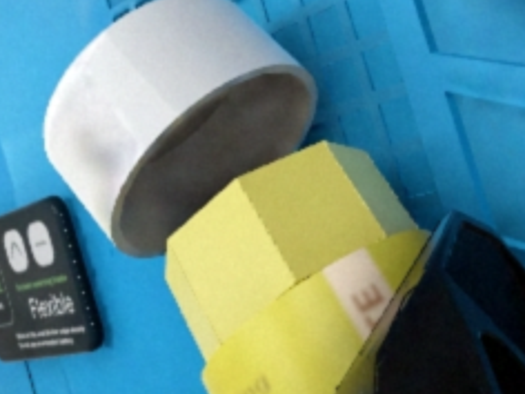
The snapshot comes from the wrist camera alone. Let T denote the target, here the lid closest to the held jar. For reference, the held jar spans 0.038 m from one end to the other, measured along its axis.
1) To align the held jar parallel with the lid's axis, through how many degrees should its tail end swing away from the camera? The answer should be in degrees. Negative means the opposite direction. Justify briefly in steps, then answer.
If it were straight, the held jar would be seen about 69° from end-on
It's seen about 70° from end-on
Its tail end leans 70 - 69 = 1° further from the camera, so its leading end points nearer to the camera
So: -1
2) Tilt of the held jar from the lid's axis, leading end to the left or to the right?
right
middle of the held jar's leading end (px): (266, 213)
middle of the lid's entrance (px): (222, 164)
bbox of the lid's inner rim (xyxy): [119, 72, 310, 251]
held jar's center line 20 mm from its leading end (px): (346, 350)
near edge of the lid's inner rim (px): (181, 120)
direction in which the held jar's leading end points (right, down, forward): [-0.51, -0.74, 0.44]
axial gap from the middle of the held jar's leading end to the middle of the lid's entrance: 9.6 mm
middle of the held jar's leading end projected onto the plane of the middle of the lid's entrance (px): (222, 164)
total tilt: 11 degrees
